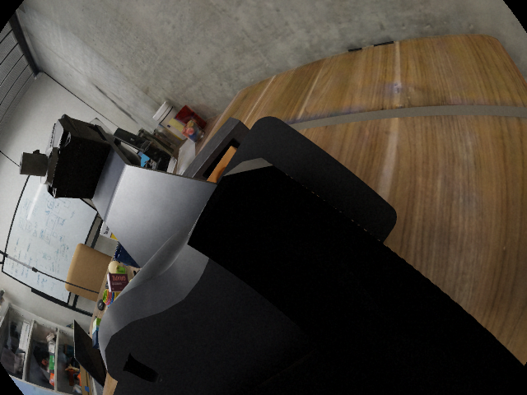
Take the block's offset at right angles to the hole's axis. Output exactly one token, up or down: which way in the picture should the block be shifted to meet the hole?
up

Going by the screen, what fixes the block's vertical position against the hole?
Bring it higher

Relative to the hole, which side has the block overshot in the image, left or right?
Left

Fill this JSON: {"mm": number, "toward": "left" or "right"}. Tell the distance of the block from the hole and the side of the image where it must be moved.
{"mm": 2.8, "toward": "right"}

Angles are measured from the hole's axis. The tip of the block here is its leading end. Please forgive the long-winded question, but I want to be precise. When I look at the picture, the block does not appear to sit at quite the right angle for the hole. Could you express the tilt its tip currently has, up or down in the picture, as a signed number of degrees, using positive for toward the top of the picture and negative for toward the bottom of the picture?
+5°

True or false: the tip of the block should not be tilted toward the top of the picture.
True

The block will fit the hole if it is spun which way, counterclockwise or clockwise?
clockwise

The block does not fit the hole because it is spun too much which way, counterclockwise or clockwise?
counterclockwise

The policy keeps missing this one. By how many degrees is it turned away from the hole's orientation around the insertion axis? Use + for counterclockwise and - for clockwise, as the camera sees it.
8°
